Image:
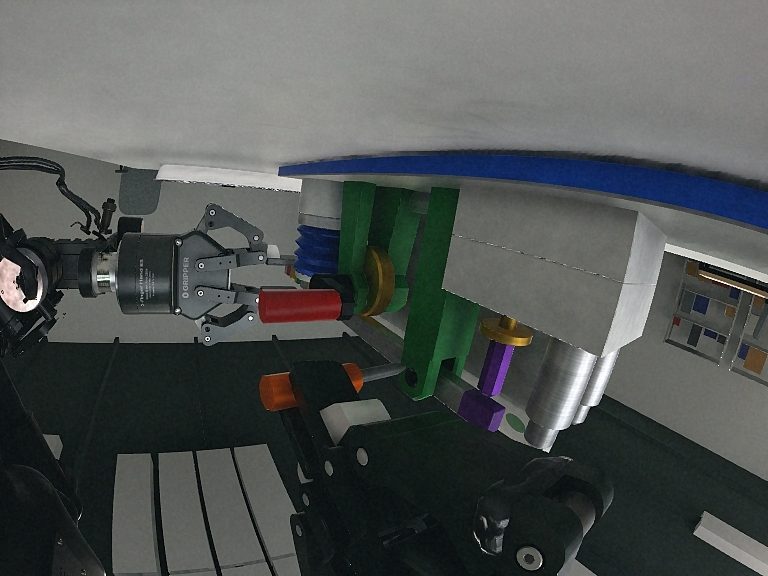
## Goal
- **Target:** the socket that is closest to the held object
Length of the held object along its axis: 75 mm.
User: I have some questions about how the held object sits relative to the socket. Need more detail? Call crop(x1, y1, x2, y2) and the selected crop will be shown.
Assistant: crop(350, 320, 450, 420)
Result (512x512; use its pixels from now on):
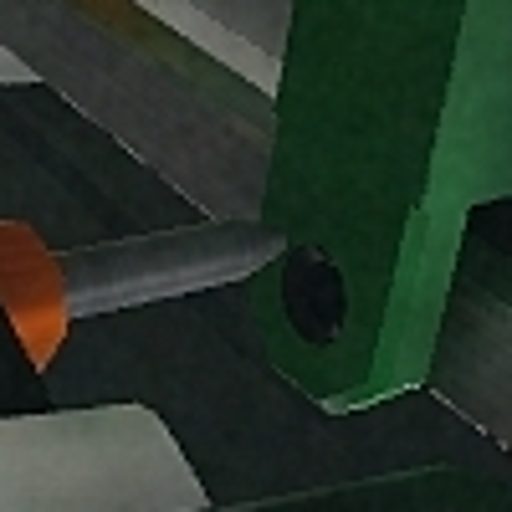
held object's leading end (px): [275, 239]
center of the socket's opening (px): [313, 295]
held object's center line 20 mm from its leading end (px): [127, 272]
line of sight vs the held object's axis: 43°
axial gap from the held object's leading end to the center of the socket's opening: 6 mm
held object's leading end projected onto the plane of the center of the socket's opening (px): [319, 232]
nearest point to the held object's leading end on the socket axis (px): [269, 303]
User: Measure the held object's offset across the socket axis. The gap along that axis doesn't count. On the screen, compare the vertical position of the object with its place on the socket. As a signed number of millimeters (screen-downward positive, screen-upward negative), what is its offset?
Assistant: -6 mm
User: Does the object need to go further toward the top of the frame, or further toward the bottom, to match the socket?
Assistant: Further toward the bottom
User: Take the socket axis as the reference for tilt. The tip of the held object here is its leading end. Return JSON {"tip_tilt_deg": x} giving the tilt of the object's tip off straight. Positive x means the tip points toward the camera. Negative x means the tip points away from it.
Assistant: {"tip_tilt_deg": -9}
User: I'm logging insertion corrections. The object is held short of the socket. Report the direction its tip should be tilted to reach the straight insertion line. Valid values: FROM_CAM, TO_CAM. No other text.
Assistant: TO_CAM
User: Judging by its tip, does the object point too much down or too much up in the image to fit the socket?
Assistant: up
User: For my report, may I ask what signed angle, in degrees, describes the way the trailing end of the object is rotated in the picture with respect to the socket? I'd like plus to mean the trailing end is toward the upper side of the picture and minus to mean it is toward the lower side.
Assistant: -2°
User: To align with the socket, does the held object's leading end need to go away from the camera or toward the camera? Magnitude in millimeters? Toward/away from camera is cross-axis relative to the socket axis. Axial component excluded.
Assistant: 3 mm away
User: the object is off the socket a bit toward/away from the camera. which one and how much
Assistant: toward, 3 mm
